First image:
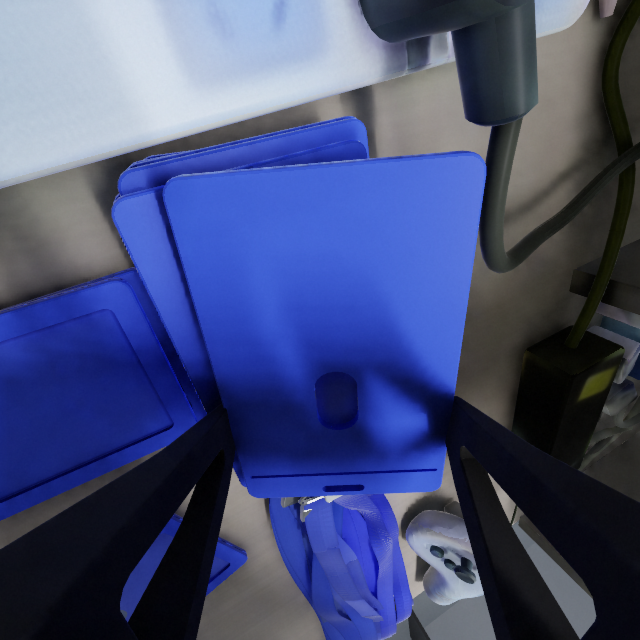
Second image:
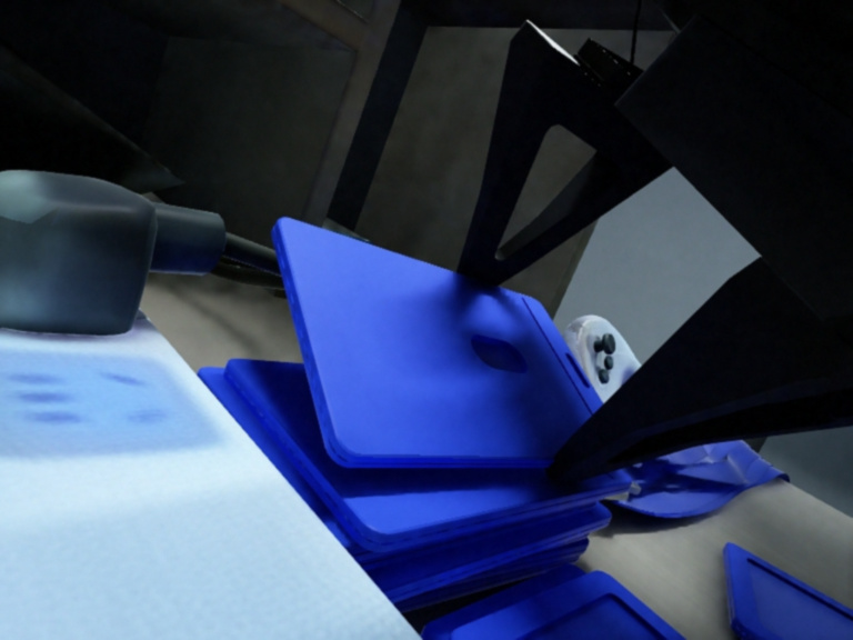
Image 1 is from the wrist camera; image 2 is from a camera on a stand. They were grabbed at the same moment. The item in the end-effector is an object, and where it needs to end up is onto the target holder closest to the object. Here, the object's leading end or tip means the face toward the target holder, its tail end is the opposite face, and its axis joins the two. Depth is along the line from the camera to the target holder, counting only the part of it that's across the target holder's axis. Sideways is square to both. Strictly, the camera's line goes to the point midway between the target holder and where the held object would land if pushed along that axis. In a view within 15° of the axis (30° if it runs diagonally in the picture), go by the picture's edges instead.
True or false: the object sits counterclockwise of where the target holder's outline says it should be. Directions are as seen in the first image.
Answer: False.
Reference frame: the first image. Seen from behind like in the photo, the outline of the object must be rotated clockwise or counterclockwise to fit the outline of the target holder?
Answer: counterclockwise
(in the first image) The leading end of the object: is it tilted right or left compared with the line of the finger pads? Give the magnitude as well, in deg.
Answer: left, 1°
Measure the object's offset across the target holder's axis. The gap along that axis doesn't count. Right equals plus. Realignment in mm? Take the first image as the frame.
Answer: -4 mm
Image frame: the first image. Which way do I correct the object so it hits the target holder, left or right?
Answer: left
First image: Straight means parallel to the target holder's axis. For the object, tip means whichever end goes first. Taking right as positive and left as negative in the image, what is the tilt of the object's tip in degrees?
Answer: 23°
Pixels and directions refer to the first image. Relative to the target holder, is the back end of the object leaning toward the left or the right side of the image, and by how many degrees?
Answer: Toward the left side, 23 degrees
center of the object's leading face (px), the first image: (334, 366)
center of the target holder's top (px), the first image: (295, 342)
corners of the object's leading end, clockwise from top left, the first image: (163, 175), (482, 148), (437, 481), (251, 488)
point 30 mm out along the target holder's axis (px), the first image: (338, 395)
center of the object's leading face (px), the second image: (466, 358)
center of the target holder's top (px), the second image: (452, 424)
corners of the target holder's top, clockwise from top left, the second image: (220, 355), (484, 376), (639, 480), (375, 539)
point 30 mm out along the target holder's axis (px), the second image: (494, 329)
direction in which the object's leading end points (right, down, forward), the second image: [-0.59, 0.64, 0.49]
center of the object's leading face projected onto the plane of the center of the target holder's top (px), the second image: (442, 415)
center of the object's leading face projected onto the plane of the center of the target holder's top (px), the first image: (309, 338)
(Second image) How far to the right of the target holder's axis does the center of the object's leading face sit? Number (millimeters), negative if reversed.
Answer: -4
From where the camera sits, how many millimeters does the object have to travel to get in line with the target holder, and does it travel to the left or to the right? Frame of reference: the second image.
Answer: 4 mm, to the right
